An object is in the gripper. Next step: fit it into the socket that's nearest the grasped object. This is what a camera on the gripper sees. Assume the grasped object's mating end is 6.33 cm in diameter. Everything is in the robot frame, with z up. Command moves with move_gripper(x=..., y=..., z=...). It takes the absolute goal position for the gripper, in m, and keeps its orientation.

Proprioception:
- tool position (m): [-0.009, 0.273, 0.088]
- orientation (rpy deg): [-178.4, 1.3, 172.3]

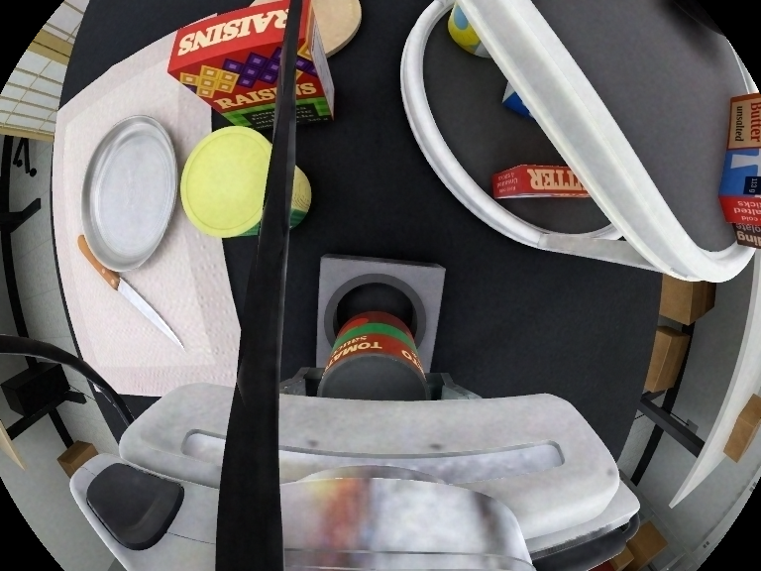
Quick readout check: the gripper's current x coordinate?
-0.009
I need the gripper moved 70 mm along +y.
move_gripper(x=-0.009, y=0.343, z=0.088)
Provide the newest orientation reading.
[-178.4, 1.3, 172.3]
